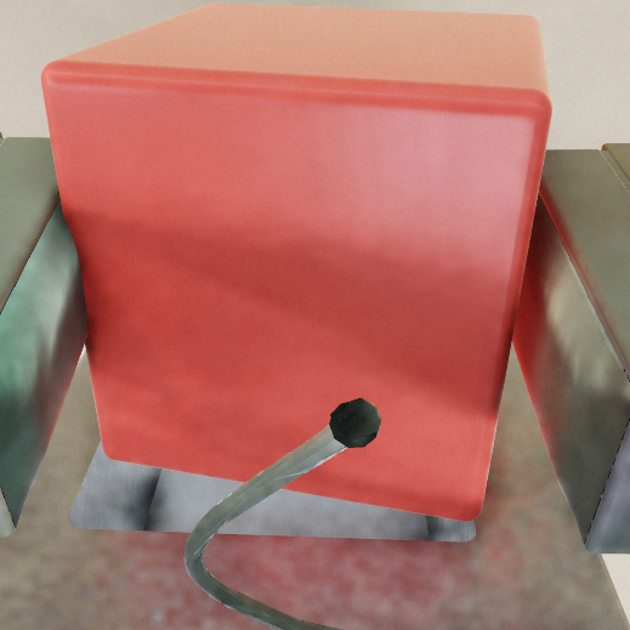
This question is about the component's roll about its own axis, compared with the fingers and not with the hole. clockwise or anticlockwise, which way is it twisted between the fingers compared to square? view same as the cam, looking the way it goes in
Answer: clockwise
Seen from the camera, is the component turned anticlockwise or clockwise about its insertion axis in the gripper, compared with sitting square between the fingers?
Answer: Clockwise
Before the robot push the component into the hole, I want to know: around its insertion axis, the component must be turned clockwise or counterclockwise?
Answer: Counterclockwise
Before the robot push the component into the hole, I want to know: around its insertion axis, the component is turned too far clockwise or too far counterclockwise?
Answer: Too far clockwise
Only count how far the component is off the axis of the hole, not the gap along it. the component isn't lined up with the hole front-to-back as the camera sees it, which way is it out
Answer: back, away from the camera
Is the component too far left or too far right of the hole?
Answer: right
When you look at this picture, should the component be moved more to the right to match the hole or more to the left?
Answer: left
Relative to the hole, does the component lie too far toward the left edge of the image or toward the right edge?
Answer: It lies too far toward the right edge.
